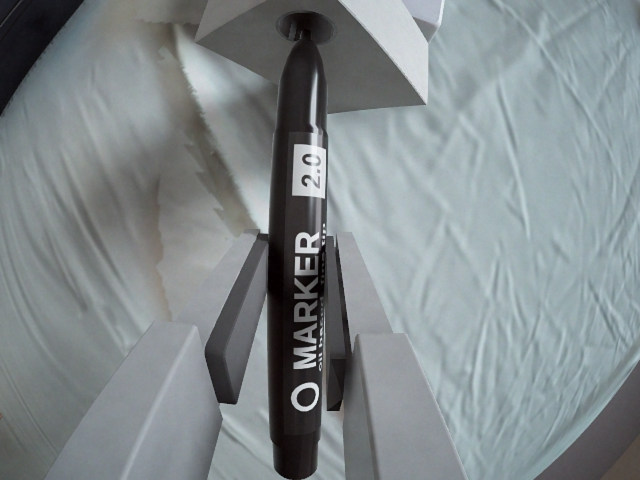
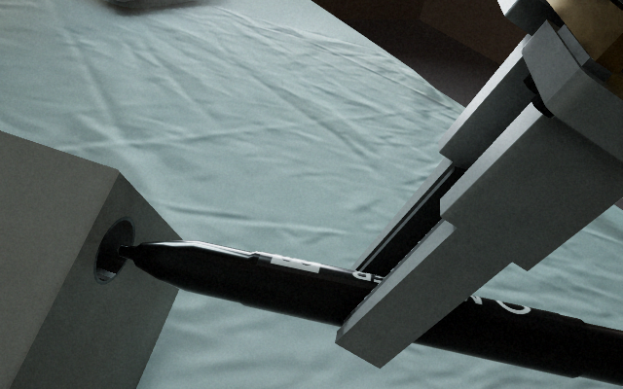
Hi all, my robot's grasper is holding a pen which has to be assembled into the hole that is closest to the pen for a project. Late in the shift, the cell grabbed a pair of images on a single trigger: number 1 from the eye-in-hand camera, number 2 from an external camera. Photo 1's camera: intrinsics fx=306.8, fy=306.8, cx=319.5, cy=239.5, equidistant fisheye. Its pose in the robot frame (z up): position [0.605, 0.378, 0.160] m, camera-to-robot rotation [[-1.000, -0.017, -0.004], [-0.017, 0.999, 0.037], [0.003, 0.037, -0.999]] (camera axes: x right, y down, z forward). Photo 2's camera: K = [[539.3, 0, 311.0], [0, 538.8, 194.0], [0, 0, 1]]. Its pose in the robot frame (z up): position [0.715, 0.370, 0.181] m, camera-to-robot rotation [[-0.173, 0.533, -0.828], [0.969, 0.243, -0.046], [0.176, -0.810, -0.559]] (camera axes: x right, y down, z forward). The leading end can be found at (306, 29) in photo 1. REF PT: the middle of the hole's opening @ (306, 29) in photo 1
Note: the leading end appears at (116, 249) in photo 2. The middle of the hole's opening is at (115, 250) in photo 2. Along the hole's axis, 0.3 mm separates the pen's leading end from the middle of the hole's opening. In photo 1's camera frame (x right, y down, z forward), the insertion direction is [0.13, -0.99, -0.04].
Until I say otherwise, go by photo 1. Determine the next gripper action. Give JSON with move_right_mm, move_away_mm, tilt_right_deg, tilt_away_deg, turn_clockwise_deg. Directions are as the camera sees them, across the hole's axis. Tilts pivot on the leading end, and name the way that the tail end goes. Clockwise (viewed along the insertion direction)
{"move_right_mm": 0.0, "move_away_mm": 0.4, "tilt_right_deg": -5, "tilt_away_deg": 5, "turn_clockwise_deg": 0}
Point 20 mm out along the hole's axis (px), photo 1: (296, 81)
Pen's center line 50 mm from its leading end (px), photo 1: (299, 179)
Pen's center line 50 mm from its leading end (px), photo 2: (294, 287)
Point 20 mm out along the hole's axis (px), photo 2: (182, 273)
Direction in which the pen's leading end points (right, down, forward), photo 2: [-0.98, -0.19, 0.09]
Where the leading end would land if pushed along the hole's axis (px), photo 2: (115, 249)
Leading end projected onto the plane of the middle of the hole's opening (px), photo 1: (306, 28)

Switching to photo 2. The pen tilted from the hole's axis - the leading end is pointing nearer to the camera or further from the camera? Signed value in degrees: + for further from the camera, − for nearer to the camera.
-1.4

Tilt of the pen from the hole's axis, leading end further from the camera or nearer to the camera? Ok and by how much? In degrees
Nearer, 1.4°
